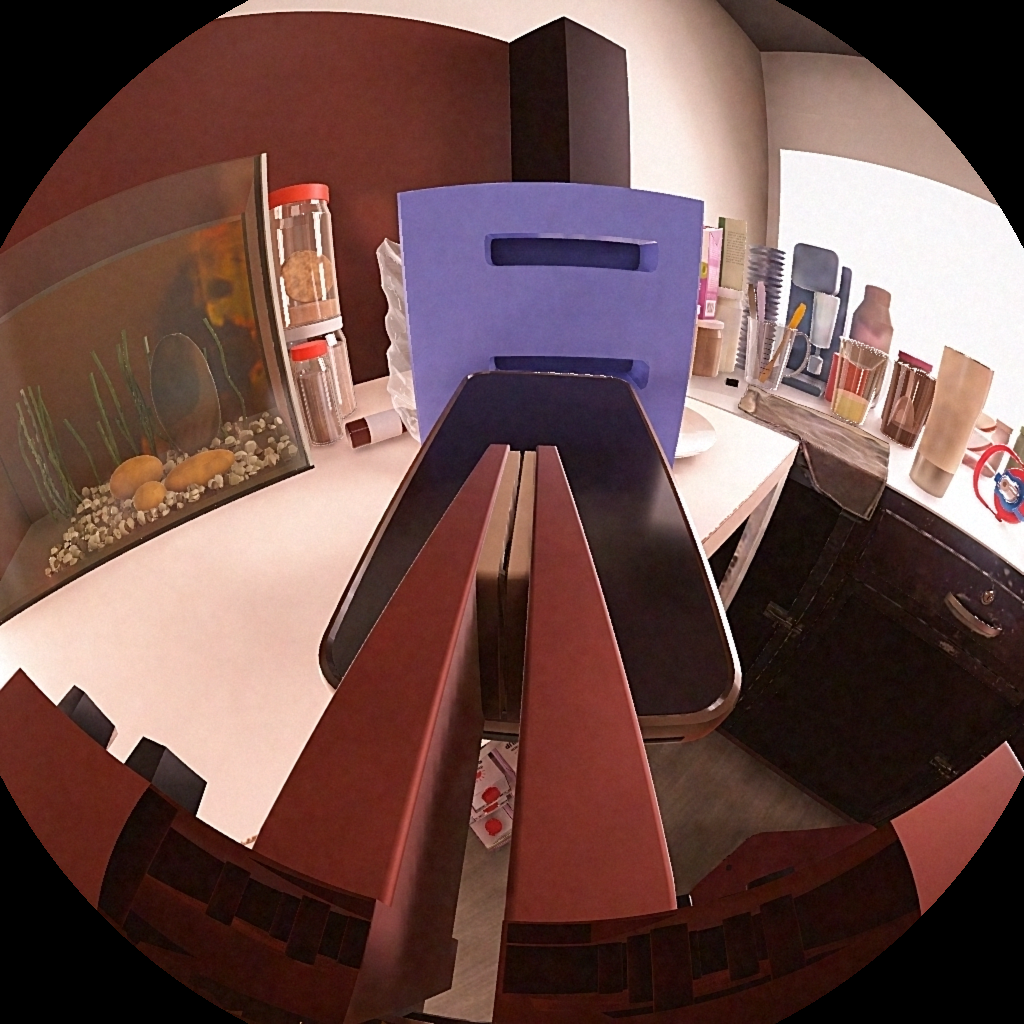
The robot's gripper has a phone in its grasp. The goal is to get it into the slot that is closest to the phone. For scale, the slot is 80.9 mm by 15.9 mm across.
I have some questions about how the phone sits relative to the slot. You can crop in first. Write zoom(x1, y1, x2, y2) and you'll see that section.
zoom(300, 210, 670, 580)
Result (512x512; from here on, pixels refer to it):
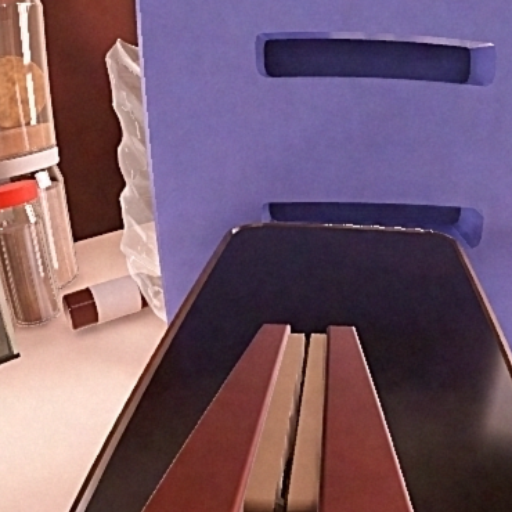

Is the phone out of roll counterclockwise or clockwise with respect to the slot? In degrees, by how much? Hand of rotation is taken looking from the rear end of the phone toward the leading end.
Clockwise, 1 degree

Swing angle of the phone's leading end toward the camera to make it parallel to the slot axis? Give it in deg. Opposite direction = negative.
-2

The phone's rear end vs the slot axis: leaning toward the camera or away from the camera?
Away

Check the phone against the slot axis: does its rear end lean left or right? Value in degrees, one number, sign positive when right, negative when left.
-4

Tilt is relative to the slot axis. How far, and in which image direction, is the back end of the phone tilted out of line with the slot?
4° to the left

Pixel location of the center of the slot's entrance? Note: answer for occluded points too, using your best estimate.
(374,224)

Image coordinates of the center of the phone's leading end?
(342,236)

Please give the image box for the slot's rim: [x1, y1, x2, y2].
[260, 202, 484, 249]

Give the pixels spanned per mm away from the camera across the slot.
2.6

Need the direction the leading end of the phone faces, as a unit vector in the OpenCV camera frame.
[0.09, -0.61, 0.78]

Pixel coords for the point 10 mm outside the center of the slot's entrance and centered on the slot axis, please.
(377,231)

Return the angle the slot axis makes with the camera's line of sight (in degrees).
16 degrees

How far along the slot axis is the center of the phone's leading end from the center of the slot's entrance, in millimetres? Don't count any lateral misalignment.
16 mm

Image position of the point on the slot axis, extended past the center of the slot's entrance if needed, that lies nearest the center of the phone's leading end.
(379,236)

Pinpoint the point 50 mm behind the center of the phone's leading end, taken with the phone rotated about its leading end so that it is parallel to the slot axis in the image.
(352,293)

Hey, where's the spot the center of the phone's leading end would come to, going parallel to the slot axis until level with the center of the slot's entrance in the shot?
(340,224)
